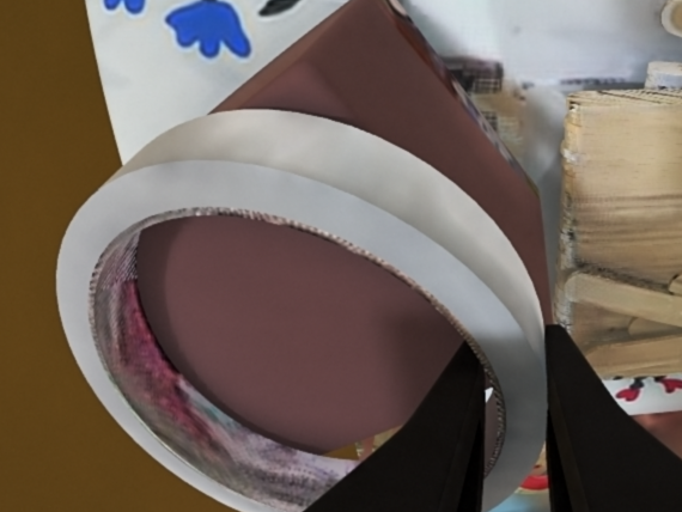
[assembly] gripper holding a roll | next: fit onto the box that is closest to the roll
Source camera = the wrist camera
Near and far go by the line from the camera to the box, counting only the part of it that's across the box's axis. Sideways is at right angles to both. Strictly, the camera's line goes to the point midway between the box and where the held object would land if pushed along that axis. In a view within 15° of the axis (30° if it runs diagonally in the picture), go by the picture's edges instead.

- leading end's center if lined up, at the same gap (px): (283, 332)
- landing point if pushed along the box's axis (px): (310, 332)
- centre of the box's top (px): (286, 324)
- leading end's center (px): (307, 340)
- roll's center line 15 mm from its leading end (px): (287, 395)
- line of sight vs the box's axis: 47°
